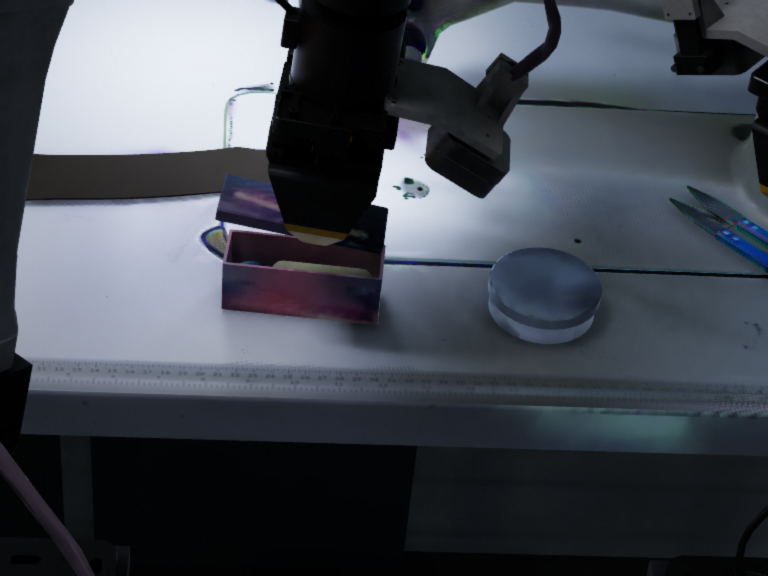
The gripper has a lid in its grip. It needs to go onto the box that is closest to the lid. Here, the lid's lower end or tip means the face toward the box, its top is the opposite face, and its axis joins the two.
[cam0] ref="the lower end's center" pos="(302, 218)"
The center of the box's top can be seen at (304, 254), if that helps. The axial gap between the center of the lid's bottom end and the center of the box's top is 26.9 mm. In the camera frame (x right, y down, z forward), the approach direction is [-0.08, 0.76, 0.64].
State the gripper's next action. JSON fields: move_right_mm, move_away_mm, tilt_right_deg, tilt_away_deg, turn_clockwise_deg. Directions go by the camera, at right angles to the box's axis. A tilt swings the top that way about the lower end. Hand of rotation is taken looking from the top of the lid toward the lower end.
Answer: {"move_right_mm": 2.8, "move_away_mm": 0.5, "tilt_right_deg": -7, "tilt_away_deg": -2, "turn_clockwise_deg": -1}
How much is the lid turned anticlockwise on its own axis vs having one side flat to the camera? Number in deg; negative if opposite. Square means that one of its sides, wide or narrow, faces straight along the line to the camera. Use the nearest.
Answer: 1
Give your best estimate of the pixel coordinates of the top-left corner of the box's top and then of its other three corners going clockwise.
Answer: (230, 229), (384, 245), (380, 279), (222, 263)
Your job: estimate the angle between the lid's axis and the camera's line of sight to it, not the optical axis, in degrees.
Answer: 54 degrees
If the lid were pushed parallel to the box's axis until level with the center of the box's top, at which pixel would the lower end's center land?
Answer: (299, 254)
